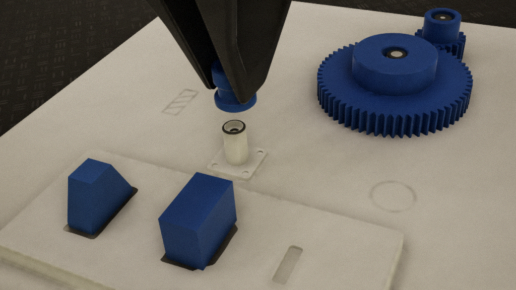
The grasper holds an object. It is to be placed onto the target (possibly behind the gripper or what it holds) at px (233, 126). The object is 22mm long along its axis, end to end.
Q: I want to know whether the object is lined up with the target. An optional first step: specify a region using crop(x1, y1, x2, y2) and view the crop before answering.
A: crop(170, 60, 270, 160)
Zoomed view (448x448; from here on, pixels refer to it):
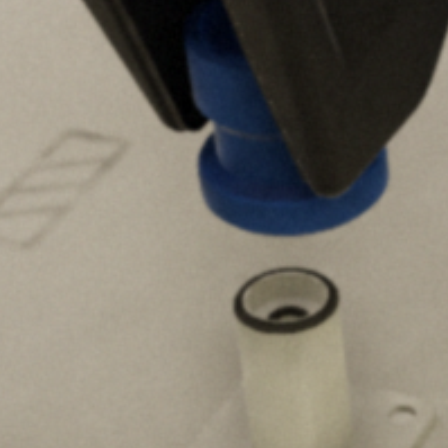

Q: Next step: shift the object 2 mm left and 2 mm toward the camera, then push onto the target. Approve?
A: Yes. It's already straight, so go ahead.

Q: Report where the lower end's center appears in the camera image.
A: (295, 185)

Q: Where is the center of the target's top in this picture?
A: (285, 296)

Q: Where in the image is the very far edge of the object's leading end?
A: (289, 135)

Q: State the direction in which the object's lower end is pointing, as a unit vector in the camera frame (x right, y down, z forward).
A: [0.06, 0.78, 0.62]

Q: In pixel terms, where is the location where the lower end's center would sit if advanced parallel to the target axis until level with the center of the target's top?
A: (305, 275)
